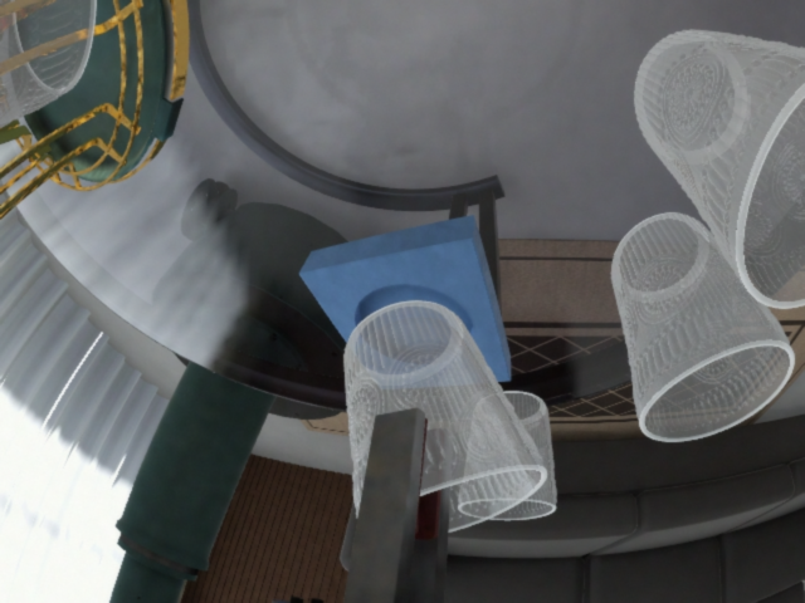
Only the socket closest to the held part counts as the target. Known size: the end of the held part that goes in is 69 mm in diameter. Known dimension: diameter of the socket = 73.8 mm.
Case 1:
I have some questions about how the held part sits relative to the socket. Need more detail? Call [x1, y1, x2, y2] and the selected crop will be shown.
[190, 160, 570, 540]
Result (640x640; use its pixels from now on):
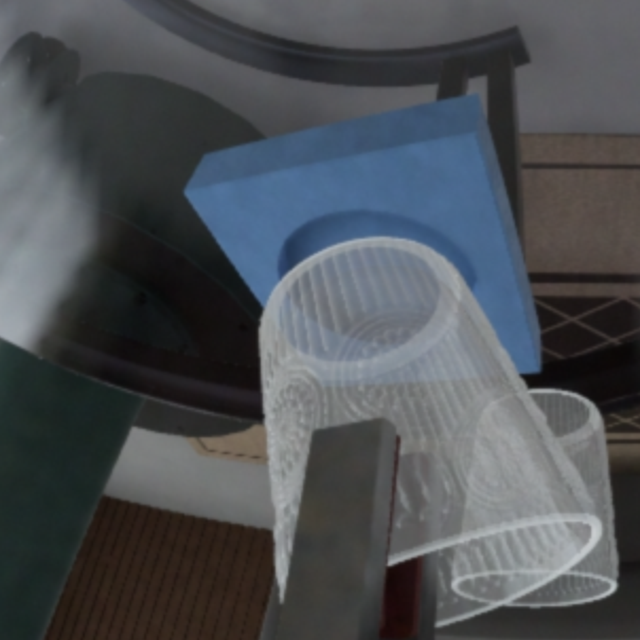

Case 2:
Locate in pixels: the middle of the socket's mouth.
(376, 285)

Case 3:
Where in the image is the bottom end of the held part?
(361, 309)

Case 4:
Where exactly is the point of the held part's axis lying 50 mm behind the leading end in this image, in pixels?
(401, 437)

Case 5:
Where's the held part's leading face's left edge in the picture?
(264, 315)

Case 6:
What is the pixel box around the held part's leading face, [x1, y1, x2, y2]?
[265, 234, 452, 369]

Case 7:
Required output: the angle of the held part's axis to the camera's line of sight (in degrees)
48 deg

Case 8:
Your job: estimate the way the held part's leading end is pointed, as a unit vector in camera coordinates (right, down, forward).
[-0.22, -0.63, 0.74]

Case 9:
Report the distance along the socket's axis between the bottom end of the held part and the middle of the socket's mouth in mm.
21 mm

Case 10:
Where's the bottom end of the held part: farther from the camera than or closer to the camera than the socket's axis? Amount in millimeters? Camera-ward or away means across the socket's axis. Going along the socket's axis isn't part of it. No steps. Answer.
closer, 11 mm

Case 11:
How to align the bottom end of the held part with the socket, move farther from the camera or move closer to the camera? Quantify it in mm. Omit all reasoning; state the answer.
farther, 11 mm

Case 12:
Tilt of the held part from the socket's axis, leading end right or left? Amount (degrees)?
left, 22 deg

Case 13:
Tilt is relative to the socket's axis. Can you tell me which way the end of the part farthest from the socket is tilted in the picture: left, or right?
Right

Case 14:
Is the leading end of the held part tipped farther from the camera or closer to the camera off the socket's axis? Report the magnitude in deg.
farther, 8 deg

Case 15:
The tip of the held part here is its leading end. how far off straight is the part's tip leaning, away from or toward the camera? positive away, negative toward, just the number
+8°
